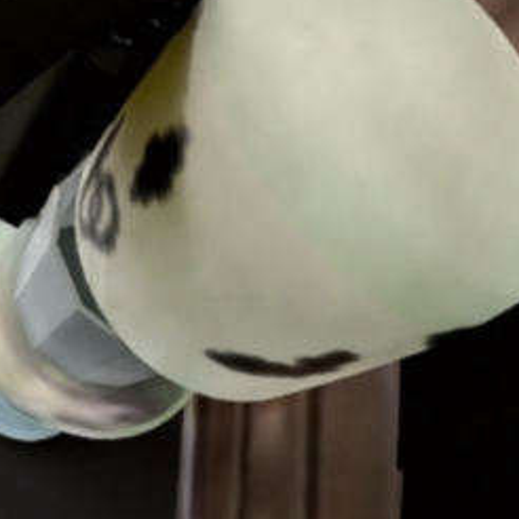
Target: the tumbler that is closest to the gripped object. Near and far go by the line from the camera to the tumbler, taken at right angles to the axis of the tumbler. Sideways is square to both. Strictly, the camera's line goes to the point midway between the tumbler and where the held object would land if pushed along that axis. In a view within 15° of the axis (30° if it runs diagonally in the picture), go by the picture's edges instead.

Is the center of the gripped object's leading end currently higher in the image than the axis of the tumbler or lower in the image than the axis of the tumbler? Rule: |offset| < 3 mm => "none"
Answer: lower

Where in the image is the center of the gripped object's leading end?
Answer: (234, 237)

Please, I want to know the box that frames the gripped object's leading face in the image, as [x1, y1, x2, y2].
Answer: [75, 103, 353, 400]

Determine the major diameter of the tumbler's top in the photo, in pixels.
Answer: 237 px

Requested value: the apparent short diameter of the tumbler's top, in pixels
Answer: 197 px

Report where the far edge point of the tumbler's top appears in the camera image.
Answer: (239, 189)

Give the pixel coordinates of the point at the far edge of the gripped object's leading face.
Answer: (311, 171)

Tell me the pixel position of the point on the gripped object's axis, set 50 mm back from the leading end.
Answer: (424, 92)

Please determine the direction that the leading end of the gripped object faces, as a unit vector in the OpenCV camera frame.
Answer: [-0.50, 0.48, 0.72]

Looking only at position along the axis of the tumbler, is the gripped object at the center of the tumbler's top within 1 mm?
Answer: no

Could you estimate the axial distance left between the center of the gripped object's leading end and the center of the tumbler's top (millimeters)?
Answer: 23.1 mm

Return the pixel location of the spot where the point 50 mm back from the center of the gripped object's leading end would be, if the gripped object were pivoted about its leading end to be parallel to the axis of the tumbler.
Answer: (426, 95)

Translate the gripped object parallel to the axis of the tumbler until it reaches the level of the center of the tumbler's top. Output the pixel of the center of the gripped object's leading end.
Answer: (182, 273)

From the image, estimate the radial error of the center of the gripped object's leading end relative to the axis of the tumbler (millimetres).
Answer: 8.5 mm
